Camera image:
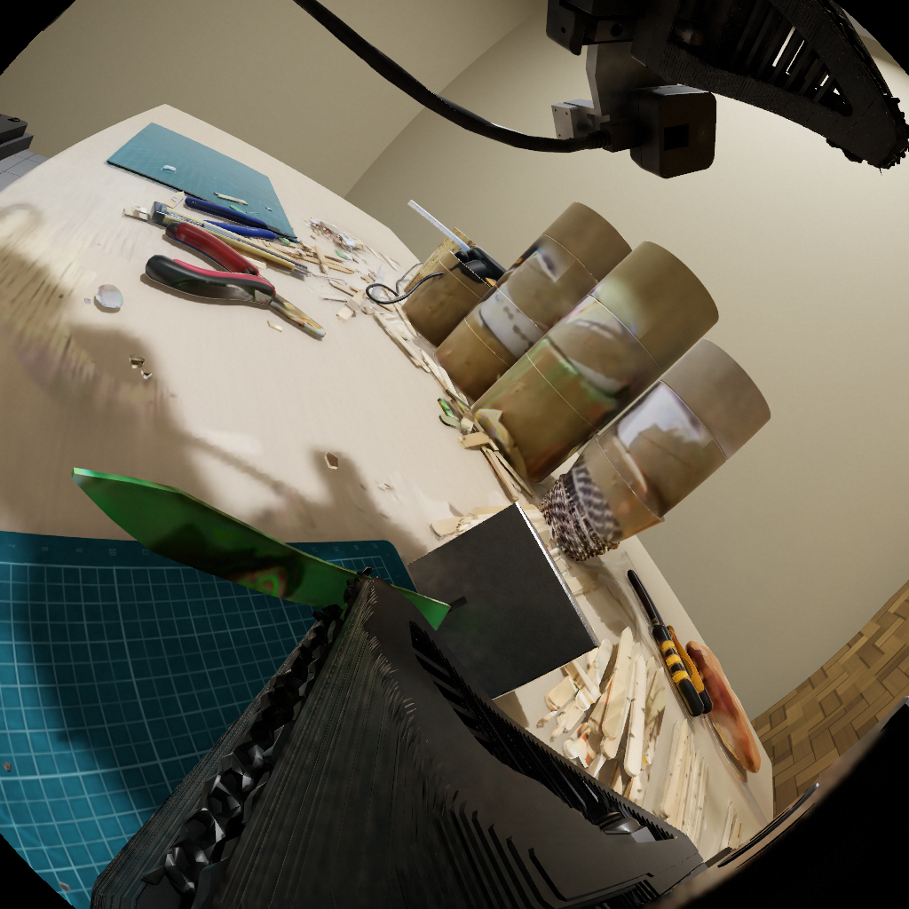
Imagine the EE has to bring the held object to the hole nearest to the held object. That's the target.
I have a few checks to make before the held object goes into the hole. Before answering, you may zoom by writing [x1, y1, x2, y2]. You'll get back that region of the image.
[400, 560, 500, 660]
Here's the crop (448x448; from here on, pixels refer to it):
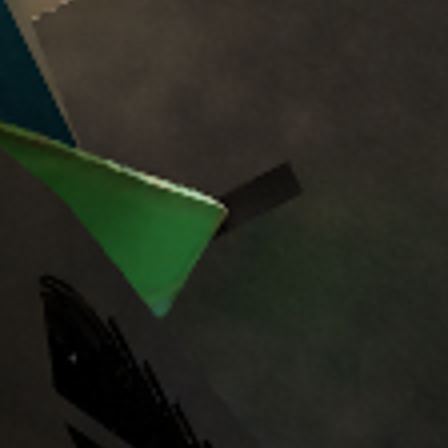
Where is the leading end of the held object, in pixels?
(188, 257)
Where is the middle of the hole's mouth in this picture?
(235, 208)
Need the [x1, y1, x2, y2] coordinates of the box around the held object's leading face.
[145, 197, 231, 318]
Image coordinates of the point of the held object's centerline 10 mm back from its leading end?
(131, 243)
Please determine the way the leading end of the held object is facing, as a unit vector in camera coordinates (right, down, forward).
[0.35, 0.45, 0.82]
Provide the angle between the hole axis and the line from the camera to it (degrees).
23
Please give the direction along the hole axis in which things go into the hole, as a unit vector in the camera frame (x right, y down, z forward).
[0.37, 0.43, 0.82]
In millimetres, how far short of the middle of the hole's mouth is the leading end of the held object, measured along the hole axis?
3.1 mm
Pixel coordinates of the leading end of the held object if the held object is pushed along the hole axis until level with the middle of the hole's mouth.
(204, 261)
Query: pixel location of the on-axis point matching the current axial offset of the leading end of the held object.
(219, 203)
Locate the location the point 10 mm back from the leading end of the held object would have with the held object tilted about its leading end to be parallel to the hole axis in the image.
(129, 246)
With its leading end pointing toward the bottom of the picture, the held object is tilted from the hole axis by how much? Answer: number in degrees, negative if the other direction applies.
1
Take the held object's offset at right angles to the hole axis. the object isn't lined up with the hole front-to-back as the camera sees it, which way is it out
back, away from the camera
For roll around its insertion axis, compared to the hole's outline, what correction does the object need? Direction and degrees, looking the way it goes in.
Clockwise 33°
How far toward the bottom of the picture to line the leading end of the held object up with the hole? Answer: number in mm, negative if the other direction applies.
-4.4
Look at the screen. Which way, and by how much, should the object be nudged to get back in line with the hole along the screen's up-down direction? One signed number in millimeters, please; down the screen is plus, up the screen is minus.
-4.4 mm
